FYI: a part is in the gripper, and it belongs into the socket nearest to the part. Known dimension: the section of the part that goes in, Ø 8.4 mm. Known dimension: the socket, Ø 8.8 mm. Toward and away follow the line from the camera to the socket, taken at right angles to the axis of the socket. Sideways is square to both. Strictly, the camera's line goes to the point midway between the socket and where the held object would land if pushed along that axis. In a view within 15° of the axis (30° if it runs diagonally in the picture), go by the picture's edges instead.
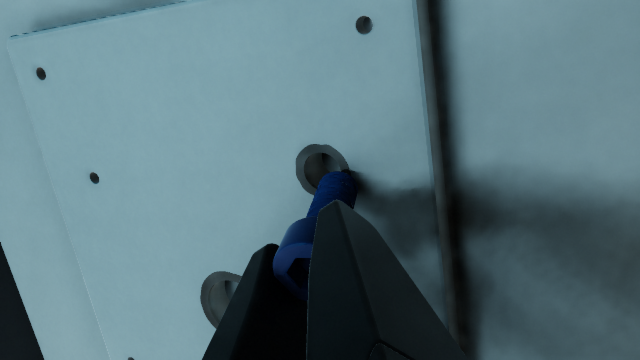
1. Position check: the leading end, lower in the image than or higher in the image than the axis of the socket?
Lower
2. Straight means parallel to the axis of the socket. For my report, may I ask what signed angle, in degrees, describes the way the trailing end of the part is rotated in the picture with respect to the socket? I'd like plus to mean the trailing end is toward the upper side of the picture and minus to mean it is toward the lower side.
-14°
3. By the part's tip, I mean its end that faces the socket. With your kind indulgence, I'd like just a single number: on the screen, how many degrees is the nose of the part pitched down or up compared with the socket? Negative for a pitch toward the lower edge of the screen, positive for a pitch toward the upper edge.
+14°
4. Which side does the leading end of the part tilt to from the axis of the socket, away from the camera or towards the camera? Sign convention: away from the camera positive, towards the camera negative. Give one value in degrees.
2
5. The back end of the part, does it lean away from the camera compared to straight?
No
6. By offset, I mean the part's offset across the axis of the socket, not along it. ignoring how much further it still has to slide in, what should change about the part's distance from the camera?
make it farther
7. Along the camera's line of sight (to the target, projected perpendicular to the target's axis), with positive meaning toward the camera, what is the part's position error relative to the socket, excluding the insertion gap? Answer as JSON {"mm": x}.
{"mm": 1.8}
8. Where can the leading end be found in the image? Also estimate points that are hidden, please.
[338, 187]
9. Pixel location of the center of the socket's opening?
[322, 172]
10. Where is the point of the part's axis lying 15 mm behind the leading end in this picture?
[324, 227]
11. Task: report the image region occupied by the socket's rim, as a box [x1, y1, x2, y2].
[303, 152, 341, 191]
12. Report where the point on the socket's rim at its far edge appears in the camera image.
[309, 183]
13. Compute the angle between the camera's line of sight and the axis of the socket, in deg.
31
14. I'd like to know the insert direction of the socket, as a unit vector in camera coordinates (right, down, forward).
[0.40, -0.34, 0.85]
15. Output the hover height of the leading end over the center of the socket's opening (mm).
2.0
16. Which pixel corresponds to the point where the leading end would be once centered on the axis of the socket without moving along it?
[318, 175]
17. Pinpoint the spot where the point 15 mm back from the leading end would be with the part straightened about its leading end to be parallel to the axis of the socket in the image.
[308, 215]
